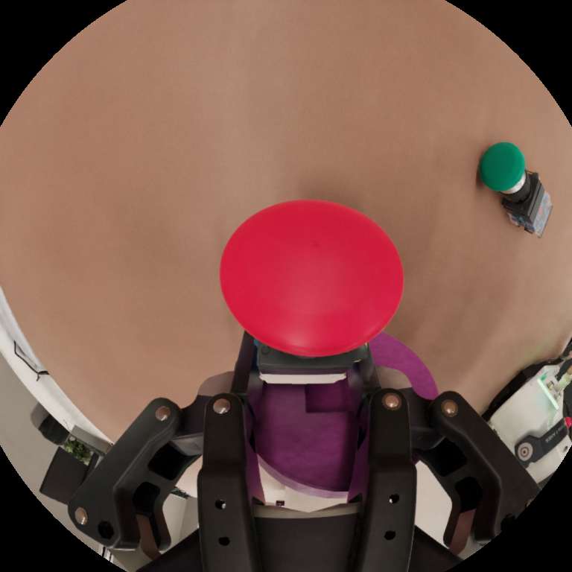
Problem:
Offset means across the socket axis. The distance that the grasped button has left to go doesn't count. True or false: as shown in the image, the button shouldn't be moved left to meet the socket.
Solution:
True
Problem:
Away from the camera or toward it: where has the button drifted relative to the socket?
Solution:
Away from it
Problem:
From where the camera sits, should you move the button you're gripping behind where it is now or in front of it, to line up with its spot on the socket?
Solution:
In front
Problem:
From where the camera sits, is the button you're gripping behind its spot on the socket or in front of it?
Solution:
Behind
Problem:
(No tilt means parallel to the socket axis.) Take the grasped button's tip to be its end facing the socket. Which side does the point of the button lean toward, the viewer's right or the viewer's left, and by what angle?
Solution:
The viewer's left, 5°
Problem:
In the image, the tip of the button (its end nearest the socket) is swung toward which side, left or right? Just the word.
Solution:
left
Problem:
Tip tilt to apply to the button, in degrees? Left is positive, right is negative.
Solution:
-5°
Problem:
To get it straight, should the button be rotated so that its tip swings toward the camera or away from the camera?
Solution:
Toward the camera
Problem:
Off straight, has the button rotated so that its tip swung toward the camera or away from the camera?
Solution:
Away from the camera
